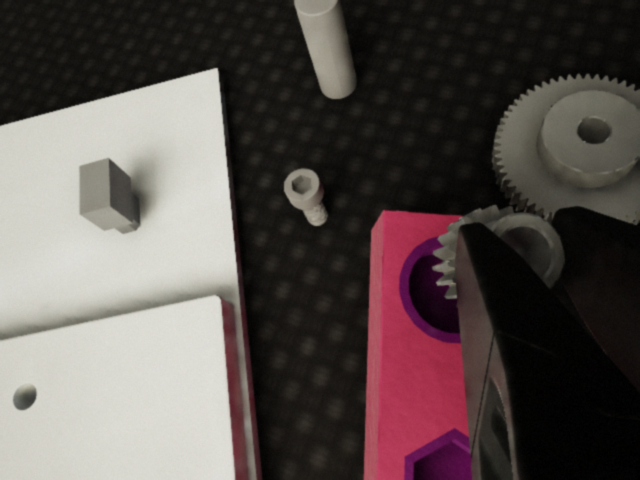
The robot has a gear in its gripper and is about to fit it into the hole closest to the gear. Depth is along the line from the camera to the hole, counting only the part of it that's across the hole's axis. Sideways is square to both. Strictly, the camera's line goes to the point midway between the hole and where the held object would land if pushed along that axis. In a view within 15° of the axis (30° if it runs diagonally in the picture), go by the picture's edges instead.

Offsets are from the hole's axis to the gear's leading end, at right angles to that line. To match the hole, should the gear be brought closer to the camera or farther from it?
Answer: Farther

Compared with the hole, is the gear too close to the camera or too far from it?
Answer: Too close

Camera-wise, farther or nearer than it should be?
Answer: Nearer

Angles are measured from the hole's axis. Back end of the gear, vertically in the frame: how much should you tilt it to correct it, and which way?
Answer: 7°, up
